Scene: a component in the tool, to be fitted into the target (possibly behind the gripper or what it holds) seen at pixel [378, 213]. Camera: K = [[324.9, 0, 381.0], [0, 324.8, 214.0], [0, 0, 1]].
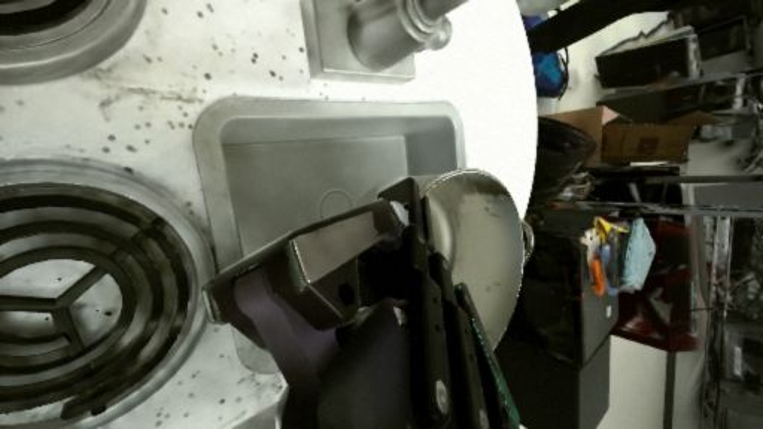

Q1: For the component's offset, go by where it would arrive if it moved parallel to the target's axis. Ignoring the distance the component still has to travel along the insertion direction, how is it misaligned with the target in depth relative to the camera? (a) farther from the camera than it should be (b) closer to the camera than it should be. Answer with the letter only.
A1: b
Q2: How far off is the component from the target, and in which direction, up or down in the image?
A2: 32.4 mm down
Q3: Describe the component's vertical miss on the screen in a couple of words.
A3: Too far down
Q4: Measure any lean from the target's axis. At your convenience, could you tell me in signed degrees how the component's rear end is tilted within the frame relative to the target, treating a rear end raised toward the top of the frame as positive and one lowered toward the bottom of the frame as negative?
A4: -3°
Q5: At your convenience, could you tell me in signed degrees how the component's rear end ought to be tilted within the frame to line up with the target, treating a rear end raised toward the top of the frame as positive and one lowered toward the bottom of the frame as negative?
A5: +3°
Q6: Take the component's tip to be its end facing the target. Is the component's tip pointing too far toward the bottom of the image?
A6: No
